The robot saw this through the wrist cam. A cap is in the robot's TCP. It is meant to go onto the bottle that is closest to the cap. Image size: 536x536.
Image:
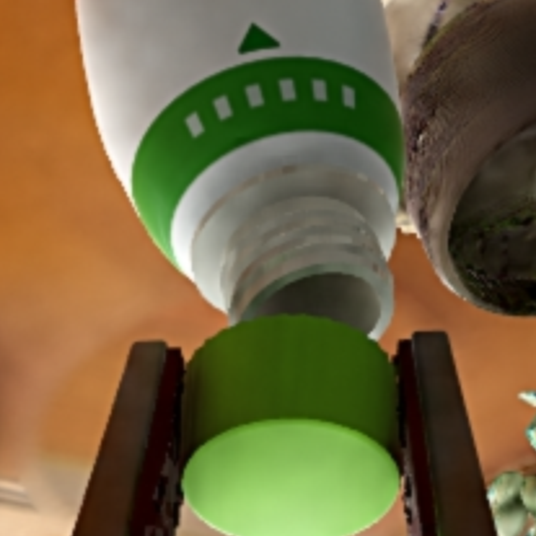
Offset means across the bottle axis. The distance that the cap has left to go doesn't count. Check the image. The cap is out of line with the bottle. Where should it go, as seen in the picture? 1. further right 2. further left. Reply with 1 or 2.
1
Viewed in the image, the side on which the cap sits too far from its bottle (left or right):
Left
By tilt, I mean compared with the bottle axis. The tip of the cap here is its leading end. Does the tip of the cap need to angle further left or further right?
Further left
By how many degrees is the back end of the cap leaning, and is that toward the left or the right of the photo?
12.0°, toward the left.
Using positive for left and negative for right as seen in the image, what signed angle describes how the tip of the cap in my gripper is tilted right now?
-12.0°
